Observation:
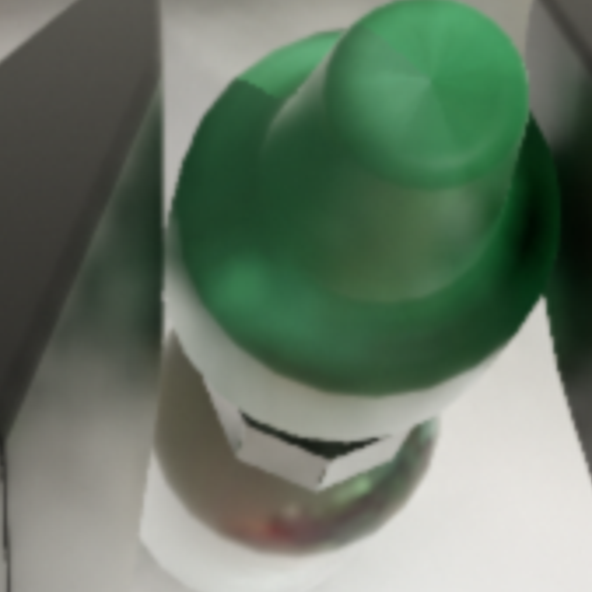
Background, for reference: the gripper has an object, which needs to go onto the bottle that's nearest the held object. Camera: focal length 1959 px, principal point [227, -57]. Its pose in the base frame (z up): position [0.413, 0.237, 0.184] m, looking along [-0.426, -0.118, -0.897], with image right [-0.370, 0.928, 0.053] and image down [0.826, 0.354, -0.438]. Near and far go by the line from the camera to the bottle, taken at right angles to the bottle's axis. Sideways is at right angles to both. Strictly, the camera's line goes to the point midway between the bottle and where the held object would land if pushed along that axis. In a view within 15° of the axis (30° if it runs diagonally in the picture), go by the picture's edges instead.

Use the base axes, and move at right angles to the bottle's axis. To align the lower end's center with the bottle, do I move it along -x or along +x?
-x
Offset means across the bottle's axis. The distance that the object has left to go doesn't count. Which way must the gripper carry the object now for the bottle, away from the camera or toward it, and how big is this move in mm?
Away from the camera, 2.7 mm.
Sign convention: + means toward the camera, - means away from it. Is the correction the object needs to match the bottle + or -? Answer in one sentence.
The correction is -.
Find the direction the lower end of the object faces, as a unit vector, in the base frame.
[-0.03, 0.02, -1.00]
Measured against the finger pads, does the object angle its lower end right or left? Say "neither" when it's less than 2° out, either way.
neither
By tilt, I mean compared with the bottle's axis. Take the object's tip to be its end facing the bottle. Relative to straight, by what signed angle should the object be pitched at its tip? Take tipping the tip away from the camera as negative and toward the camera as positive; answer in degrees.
+2°
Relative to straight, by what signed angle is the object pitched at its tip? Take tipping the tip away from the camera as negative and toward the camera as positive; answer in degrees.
-2°
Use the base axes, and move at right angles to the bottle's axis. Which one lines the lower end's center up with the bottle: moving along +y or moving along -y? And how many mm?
+y, 0.8 mm
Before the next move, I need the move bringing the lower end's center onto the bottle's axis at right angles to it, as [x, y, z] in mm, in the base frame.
[-2.7, 0.8, 0.0]
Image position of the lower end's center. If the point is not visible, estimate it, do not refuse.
[339, 266]
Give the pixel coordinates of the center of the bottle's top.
[326, 341]
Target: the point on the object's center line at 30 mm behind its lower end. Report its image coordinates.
[395, 77]
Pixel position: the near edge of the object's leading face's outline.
[276, 436]
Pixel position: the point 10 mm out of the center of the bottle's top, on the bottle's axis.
[341, 301]
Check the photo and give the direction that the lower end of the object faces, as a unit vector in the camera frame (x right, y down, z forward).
[-0.03, 0.42, 0.91]
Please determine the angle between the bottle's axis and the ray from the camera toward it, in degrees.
16°
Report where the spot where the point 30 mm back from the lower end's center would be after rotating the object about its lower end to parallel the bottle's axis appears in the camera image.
[412, 64]
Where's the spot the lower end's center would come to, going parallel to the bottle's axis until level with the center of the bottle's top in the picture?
[301, 372]
